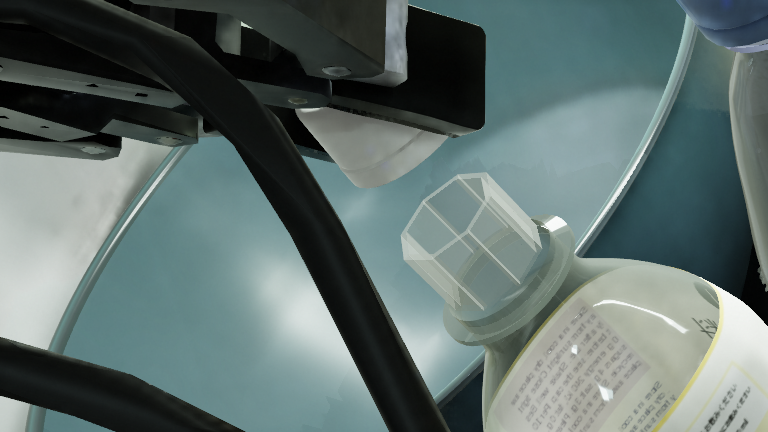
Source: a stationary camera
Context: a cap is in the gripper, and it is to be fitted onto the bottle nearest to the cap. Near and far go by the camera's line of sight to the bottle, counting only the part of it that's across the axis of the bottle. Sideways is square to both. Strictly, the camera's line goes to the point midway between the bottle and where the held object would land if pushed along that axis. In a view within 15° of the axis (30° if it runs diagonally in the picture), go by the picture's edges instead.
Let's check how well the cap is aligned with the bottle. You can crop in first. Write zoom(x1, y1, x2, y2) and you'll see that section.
zoom(280, 30, 610, 360)
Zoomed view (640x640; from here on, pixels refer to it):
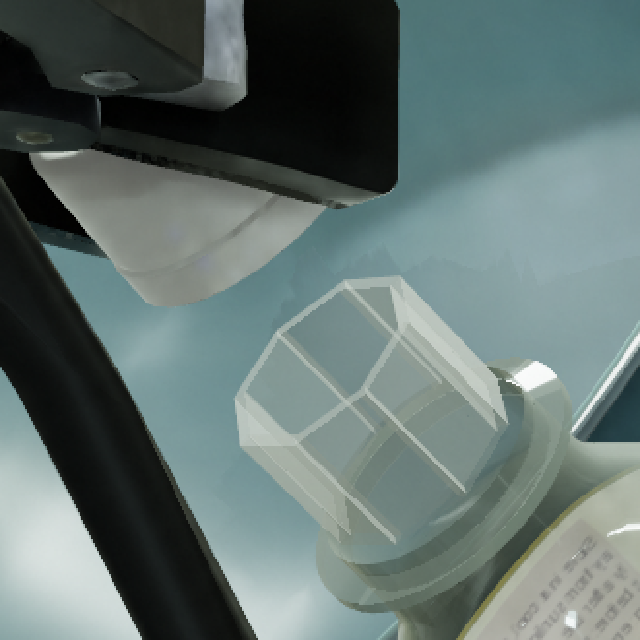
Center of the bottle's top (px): (319, 360)
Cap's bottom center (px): (251, 207)
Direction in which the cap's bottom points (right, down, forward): [0.61, 0.69, 0.39]
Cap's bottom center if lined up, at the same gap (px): (227, 266)
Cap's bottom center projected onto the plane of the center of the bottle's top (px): (341, 301)
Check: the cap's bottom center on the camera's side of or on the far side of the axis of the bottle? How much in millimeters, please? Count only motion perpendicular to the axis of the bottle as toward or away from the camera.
Far side, 6.3 mm
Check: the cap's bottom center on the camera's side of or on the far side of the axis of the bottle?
Far side
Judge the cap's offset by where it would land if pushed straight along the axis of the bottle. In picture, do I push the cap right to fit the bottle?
No
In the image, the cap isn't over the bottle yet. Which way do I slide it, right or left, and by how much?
Left, 6.0 mm
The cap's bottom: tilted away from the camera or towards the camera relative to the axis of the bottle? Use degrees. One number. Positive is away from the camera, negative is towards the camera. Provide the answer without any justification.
-3
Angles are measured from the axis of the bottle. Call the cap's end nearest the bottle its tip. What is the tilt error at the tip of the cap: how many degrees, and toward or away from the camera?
3° toward the camera
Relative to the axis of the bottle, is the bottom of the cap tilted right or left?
Left
